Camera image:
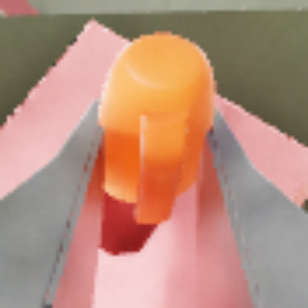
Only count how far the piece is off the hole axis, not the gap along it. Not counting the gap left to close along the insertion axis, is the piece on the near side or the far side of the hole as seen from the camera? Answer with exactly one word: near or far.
far
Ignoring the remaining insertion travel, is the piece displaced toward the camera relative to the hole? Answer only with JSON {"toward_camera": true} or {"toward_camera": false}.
{"toward_camera": false}
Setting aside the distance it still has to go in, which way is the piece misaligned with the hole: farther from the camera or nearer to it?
Farther
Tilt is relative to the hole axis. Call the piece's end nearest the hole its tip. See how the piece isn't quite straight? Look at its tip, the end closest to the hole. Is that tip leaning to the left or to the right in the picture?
Left
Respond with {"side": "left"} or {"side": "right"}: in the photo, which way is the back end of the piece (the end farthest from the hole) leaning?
{"side": "right"}
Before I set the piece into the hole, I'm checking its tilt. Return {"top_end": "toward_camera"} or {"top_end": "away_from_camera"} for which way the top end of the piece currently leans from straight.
{"top_end": "toward_camera"}
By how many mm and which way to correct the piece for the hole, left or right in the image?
6.9 mm left
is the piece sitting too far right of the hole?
yes
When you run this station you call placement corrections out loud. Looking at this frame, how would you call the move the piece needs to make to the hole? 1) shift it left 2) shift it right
1
